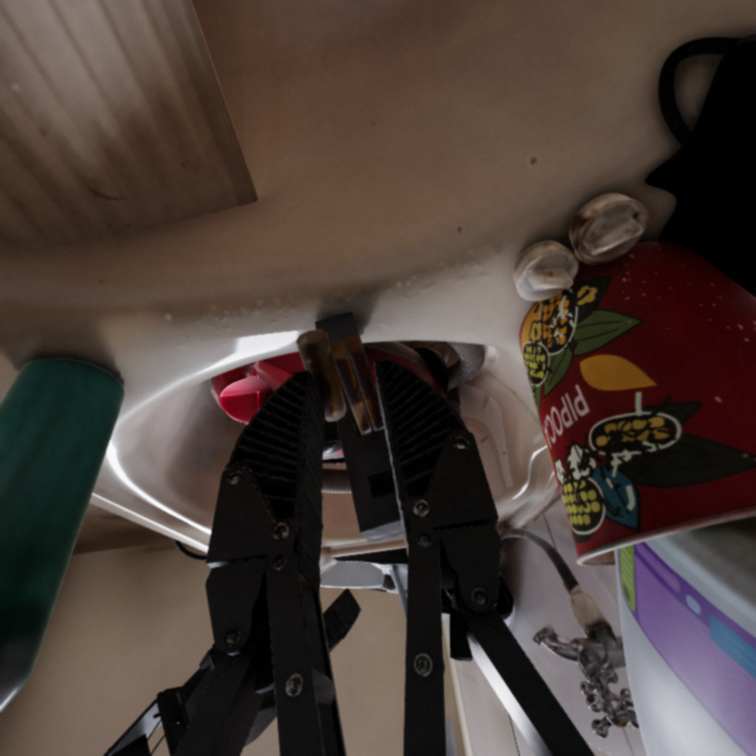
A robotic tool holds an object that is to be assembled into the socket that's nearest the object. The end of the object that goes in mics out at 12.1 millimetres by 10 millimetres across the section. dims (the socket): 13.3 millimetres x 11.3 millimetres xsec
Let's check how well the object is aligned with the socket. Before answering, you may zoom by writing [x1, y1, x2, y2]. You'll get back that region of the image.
[330, 340, 460, 470]
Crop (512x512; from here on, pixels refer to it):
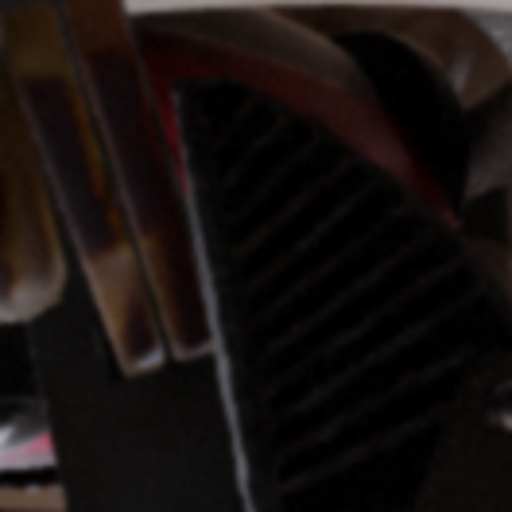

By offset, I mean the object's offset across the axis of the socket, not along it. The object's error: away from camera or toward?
Toward the camera.

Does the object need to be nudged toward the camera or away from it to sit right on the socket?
Away from it

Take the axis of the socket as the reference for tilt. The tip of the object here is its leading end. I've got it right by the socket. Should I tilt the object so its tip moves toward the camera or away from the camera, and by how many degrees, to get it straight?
Tip away from the camera, 6°

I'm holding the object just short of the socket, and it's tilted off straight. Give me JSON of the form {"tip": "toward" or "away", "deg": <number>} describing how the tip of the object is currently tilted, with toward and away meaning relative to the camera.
{"tip": "toward", "deg": 6}

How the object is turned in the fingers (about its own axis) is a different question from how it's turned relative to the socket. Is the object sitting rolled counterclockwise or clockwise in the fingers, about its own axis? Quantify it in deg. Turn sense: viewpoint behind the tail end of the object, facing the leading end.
Counterclockwise, 7°
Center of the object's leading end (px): [163, 334]
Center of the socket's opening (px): [143, 334]
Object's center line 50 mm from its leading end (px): [74, 51]
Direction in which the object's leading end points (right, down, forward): [0.16, 0.66, 0.74]
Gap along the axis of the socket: 16.0 mm
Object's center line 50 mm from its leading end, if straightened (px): [72, 92]
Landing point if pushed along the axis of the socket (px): [184, 390]
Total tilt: 6°
